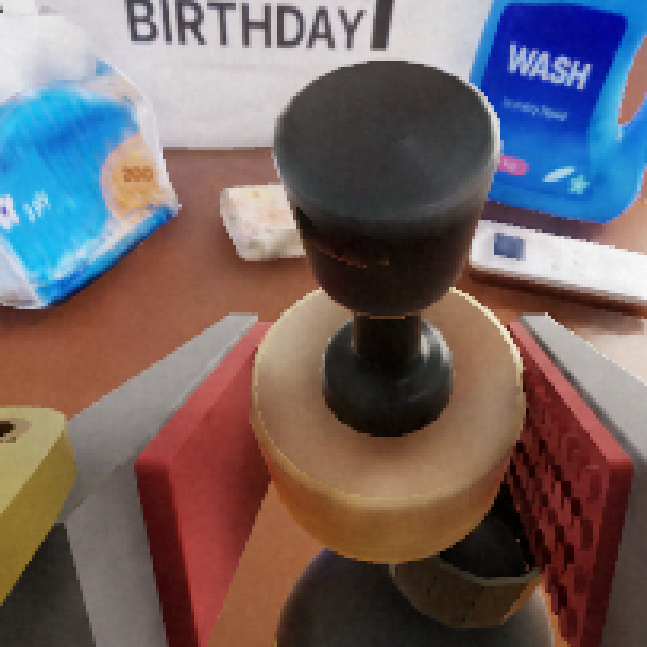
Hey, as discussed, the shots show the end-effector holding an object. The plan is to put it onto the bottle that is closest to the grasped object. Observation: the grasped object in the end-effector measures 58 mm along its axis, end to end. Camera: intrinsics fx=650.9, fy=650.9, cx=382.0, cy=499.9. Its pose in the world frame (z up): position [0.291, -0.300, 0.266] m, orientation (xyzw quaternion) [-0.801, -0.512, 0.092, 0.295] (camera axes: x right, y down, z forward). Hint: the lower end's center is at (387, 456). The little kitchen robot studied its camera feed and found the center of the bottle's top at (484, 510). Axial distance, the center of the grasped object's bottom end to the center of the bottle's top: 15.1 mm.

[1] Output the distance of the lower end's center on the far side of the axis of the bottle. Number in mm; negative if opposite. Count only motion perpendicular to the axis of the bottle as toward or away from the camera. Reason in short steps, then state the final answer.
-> Lower end at (387, 456), bottle at (484, 510)
Gap along the axis ≈ 15.1 mm
Pushed straight on, it lands at (373, 508)
Its miss has a component of 37.6 px closer to the camera
Scale that way ≈ 4.36 px/mm
Offset = 37.6 / 4.36 = 8.6 mm
Final answer: -8.6
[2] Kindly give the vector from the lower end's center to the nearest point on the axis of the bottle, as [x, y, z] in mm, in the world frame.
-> [8.3, 19.3, 0.0]
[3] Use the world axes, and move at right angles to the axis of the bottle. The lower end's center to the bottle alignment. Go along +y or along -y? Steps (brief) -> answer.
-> Move right ≈ 19.2 mm, along [0.74, 0.68, 0.00]
Move farther from the camera ≈ 8.6 mm, along [-0.68, 0.74, 0.00]
y: 19.2 × 0.68 + 8.6 × 0.74 = 19.4 mm
Final answer: +y
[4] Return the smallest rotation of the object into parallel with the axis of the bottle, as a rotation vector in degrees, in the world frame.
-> [-13, -6, 0]
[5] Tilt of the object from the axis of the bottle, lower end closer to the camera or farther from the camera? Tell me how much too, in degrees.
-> 14° farther
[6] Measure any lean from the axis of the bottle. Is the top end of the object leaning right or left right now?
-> Left
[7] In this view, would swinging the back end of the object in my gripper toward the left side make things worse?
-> Yes
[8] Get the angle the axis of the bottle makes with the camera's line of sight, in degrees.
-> 38
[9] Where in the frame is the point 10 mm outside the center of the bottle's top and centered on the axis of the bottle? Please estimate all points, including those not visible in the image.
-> (501, 479)
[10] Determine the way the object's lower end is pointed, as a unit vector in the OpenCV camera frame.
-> [0.01, 0.40, 0.92]
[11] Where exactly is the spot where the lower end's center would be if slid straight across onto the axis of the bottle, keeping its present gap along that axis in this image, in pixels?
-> (510, 461)
